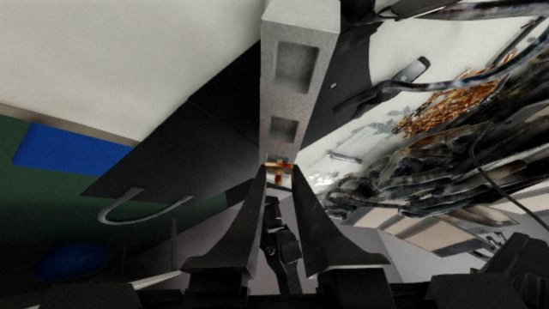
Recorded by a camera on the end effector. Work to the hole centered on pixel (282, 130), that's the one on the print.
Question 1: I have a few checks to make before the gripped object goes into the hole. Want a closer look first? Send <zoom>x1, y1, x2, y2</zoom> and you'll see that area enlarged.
<zoom>230, 90, 360, 220</zoom>
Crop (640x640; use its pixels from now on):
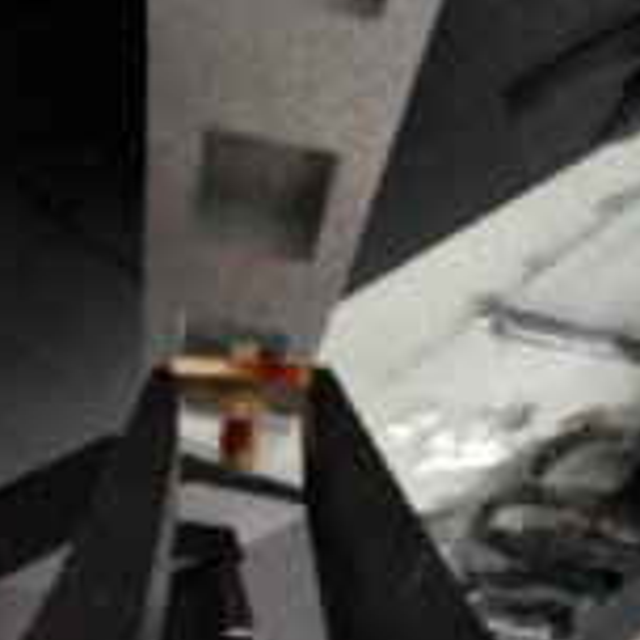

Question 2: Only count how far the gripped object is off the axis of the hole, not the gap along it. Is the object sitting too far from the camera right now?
Yes

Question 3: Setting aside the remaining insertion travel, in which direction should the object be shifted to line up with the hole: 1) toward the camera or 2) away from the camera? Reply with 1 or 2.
1

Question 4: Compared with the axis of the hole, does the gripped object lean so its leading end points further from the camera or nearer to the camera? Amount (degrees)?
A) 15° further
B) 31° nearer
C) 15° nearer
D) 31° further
C

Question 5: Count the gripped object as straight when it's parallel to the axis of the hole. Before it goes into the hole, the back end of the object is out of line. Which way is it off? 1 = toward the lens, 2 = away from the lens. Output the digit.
2

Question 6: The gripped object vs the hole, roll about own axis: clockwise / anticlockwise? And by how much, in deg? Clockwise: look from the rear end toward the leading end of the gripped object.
6° anticlockwise

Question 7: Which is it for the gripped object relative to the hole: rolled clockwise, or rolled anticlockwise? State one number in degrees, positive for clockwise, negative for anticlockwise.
-6

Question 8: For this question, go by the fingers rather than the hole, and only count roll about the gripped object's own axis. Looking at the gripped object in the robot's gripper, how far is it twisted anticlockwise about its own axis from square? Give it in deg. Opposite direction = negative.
5

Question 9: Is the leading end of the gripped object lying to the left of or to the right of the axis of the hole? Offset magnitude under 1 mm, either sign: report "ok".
Right

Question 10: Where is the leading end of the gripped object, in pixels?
(244, 346)

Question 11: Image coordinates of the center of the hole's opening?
(256, 199)

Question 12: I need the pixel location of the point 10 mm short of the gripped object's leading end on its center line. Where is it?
(240, 409)

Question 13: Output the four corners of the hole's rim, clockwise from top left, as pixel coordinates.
(192, 122), (342, 153), (311, 264), (183, 237)

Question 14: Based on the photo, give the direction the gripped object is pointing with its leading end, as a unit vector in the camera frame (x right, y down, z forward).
[0.08, -0.95, 0.30]

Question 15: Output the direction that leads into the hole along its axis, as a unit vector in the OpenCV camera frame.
[0.20, -0.82, 0.53]

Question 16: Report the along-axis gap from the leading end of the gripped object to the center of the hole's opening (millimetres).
14.7

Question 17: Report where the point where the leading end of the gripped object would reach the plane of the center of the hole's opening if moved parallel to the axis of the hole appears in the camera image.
(261, 271)
